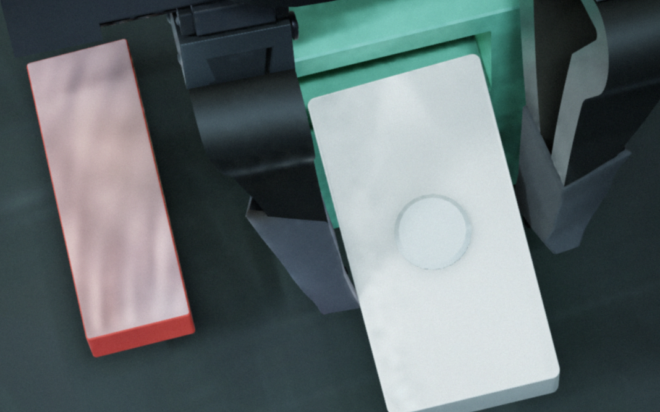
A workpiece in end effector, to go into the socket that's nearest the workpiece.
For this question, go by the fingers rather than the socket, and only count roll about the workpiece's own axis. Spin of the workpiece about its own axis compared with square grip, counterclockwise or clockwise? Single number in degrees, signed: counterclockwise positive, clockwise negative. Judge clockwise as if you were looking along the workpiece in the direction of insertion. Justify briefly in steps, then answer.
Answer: Across its leading end, its midline runs from x=313, y=107 to x=479, y=66
Square in the fingers, that would run from x=313, y=104 to x=479, y=70
So it's rolled about 7° counterclockwise
Final answer: 7

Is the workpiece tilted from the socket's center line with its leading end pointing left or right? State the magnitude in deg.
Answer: Right, 2°

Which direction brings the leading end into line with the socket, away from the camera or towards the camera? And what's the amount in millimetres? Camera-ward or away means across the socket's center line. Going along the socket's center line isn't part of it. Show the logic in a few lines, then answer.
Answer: Leading end at x=396, y=87, socket at x=396, y=84
Gap along the axis ≈ 2.3 mm
Pushed straight in, it lands at x=393, y=78
Its miss has a component of 6.4 px towards the camera
Scale that way ≈ 2.22 px/mm
Offset = 6.4 / 2.22 = 2.9 mm
Final answer: Away, 2.9 mm

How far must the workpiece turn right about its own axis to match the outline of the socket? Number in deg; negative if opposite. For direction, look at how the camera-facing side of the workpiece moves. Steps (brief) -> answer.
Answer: Across its leading end, its midline runs from x=313, y=107 to x=479, y=66
Matched to the socket, that would run from x=313, y=105 to x=479, y=68
So it's rolled about 4° left
Final answer: 4

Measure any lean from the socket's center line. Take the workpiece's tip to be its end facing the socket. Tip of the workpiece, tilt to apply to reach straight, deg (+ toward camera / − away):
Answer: -12°

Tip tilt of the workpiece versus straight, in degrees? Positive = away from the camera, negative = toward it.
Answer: -12°
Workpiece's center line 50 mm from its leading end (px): x=450, y=308
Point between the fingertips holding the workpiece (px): x=439, y=272
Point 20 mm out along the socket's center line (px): x=419, y=163
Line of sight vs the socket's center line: 61°
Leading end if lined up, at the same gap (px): x=399, y=92
